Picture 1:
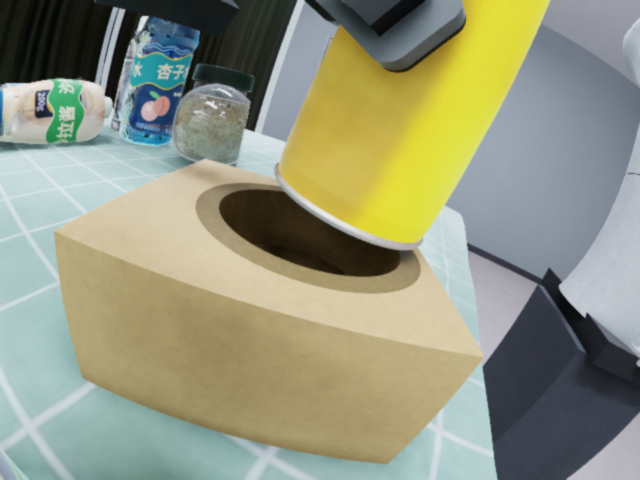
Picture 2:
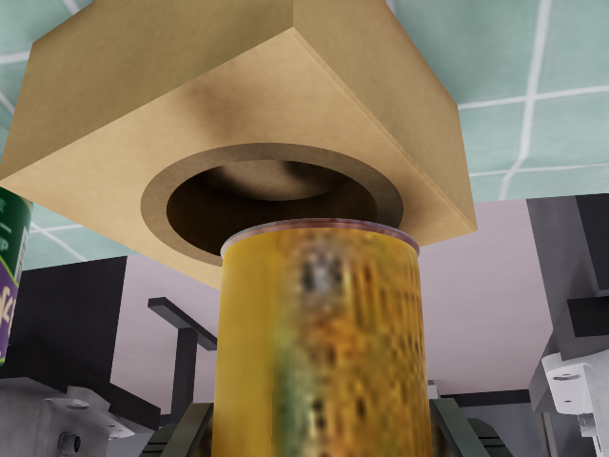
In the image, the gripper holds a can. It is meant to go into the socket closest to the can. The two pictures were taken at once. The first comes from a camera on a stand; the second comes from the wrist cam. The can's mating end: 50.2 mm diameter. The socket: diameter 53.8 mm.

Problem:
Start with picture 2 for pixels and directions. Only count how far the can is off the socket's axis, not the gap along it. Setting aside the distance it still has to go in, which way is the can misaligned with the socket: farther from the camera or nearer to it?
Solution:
Farther
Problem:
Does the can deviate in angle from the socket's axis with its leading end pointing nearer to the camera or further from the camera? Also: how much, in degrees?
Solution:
nearer, 8 deg
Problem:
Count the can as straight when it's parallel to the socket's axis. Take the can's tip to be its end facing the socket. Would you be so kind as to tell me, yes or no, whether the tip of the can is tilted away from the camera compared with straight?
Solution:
No
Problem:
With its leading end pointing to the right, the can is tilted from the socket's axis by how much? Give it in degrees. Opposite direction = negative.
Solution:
1
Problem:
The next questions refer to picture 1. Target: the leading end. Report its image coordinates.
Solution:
x=350, y=201
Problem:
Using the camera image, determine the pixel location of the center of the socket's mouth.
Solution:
x=312, y=223
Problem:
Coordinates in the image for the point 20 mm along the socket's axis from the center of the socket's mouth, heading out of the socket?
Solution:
x=335, y=157
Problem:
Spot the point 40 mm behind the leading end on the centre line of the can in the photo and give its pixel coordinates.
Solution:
x=411, y=83
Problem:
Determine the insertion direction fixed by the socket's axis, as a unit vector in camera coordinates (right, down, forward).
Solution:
[-0.30, 0.88, 0.37]
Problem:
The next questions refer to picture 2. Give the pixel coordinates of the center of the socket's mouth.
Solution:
x=273, y=219
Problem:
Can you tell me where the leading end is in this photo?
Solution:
x=319, y=252
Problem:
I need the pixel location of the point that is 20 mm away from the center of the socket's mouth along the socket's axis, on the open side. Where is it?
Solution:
x=271, y=292
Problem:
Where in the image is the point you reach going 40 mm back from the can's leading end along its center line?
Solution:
x=321, y=415
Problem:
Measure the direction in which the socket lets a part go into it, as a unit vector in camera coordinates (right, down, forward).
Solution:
[-0.01, -0.88, 0.47]
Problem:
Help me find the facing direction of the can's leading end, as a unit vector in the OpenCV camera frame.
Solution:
[0.00, -0.94, 0.34]
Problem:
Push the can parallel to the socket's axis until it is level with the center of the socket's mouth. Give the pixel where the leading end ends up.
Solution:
x=319, y=225
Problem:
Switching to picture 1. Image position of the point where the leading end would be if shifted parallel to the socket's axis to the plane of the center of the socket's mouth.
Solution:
x=342, y=223
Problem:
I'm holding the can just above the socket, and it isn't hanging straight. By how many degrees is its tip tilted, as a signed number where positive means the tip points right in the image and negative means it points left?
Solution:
-7°
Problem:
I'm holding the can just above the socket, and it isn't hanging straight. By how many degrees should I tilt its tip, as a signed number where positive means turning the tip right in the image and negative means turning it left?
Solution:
7°
